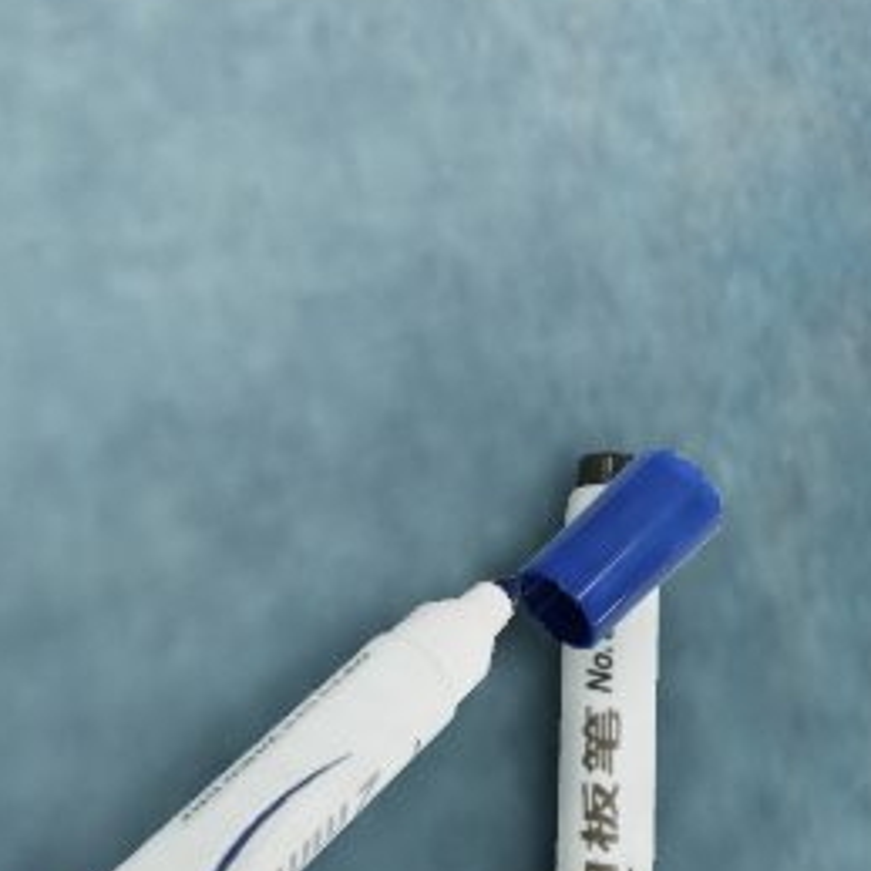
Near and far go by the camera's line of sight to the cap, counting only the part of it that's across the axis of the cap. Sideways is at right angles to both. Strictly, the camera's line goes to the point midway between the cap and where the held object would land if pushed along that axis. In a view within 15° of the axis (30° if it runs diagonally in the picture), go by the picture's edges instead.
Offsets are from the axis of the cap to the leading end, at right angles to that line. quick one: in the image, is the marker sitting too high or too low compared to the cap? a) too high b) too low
a
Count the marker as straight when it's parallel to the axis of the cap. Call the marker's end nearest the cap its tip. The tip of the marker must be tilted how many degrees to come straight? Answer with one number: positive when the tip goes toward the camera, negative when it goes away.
+15.5°
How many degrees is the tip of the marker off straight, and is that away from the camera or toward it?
15.5°, away from the camera
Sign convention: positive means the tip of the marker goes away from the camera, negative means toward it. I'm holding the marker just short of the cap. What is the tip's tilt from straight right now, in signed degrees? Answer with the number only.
15.5
